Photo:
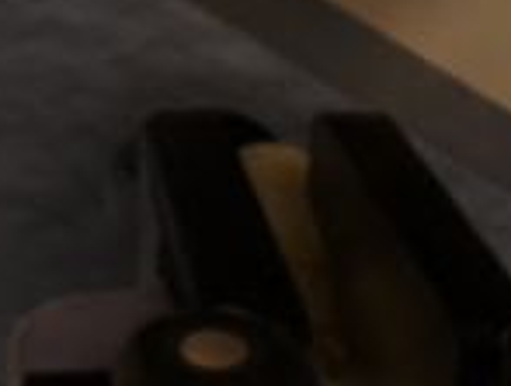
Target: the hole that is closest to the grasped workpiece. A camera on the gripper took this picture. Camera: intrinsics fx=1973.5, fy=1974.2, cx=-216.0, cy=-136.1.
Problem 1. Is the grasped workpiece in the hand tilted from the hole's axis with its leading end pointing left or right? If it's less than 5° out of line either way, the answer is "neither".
neither
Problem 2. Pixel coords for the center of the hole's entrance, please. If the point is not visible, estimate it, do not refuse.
(196, 186)
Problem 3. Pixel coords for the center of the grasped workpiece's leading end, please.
(260, 196)
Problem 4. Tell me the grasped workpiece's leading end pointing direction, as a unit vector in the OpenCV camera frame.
[0.13, -0.49, 0.86]
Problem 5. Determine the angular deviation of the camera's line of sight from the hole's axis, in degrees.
36°
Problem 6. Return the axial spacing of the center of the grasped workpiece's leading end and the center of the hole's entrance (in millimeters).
2.5 mm
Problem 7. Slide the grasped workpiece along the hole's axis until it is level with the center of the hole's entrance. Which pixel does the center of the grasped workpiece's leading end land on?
(258, 179)
